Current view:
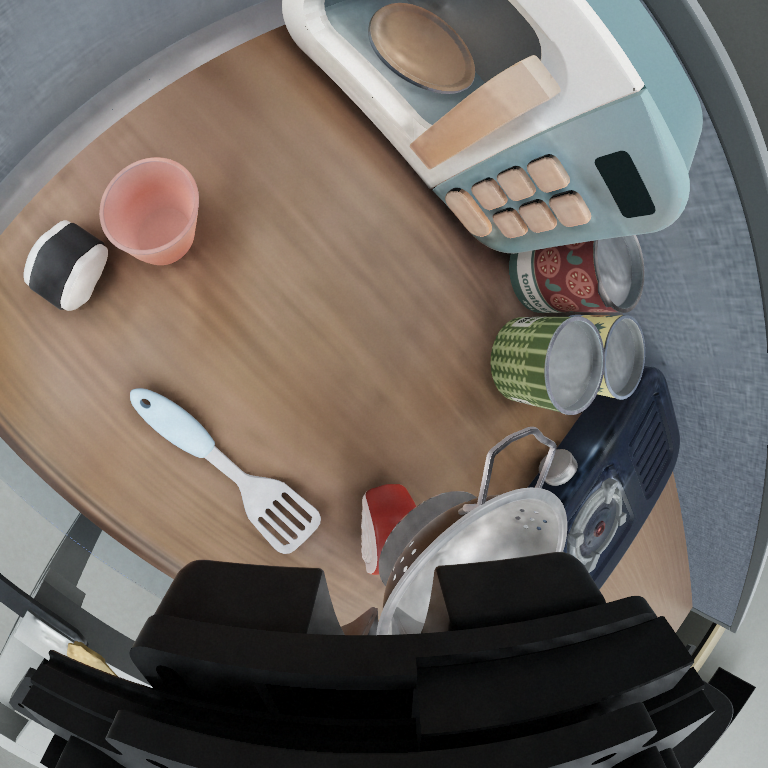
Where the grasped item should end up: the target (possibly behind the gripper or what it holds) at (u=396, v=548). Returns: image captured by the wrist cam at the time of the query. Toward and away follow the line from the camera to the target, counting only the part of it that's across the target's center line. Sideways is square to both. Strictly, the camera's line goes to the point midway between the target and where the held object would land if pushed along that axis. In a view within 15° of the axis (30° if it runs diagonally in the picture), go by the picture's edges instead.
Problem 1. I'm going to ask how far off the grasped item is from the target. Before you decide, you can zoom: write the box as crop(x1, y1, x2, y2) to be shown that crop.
crop(330, 420, 560, 650)
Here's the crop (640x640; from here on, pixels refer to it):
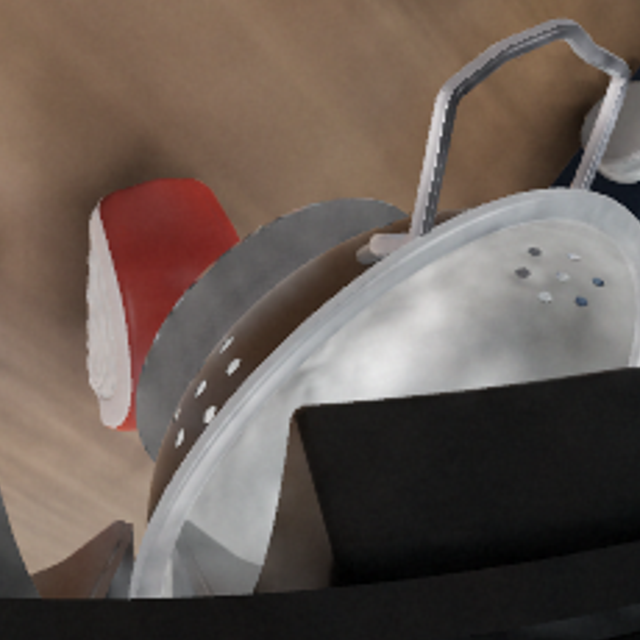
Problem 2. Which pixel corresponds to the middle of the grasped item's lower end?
[293, 350]
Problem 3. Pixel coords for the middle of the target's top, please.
[184, 356]
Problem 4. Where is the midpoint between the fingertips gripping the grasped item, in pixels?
[150, 541]
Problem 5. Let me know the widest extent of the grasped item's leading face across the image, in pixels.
352
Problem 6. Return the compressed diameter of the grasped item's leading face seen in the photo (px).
218
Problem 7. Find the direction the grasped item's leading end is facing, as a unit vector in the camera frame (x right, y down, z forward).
[-0.45, -0.24, 0.86]
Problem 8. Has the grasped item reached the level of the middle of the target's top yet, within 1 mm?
No
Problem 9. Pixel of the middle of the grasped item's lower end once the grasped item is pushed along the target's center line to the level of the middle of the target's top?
[202, 263]
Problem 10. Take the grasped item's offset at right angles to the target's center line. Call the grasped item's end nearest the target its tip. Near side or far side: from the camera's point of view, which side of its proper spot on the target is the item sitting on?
Near side
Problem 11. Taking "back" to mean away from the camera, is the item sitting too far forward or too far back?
too far forward
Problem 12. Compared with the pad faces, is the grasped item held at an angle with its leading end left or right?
Left
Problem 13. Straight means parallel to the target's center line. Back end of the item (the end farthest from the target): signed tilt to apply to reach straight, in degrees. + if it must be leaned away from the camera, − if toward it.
-7°
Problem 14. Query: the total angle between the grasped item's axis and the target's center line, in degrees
7
